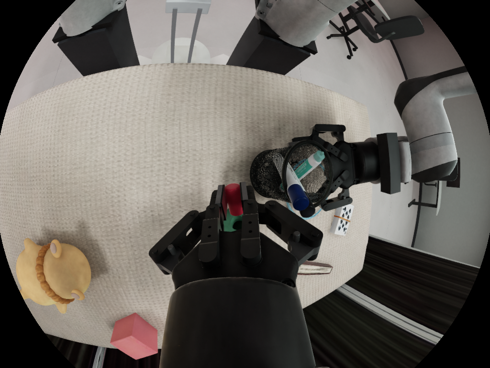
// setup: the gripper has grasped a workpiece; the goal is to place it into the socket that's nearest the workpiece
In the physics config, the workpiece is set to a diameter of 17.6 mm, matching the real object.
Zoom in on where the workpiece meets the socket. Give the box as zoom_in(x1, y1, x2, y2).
zoom_in(200, 170, 300, 270)
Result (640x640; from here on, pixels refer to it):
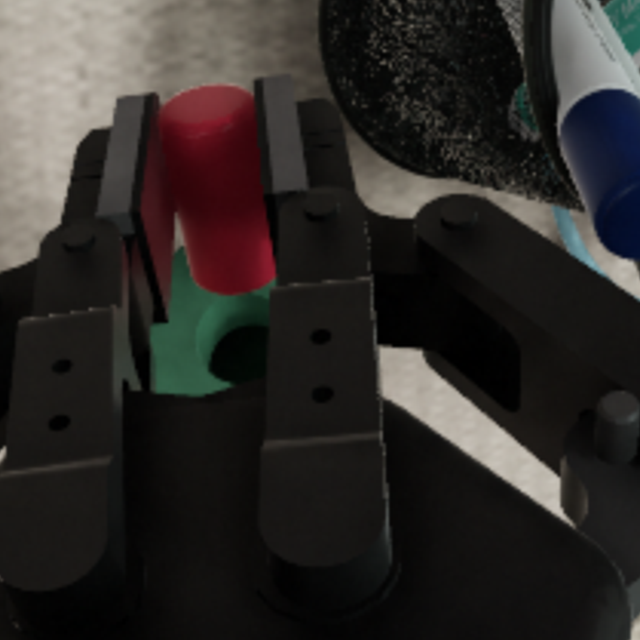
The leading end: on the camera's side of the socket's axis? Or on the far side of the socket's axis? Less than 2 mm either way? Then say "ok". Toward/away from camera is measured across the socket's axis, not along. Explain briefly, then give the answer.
Leading end at (238, 270), socket at (242, 338)
Gap along the axis ≈ 13.4 mm
Pushed straight in, it lands at (245, 293)
Its miss has a component of 41.6 px away from the camera
Scale that way ≈ 4.86 px/mm
Offset = 41.6 / 4.86 = 8.6 mm
Final answer: far side
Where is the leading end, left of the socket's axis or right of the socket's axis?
right
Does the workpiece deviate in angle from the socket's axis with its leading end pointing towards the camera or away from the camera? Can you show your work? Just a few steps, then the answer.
If it were straight, the workpiece would be seen about 21° from end-on
It's seen about 56° from end-on
Its back end leans 56 - 21 = 35° away from the camera, so its leading end points towards the camera
Final answer: towards
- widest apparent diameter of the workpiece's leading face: 94 px
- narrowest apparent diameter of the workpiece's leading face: 53 px
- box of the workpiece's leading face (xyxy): [192, 243, 284, 298]
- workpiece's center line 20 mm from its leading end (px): (219, 177)
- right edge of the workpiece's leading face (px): (284, 259)
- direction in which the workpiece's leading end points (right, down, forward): [0.14, 0.89, 0.43]
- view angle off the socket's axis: 18°
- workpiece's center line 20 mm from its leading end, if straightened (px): (226, 229)
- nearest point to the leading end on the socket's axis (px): (235, 317)
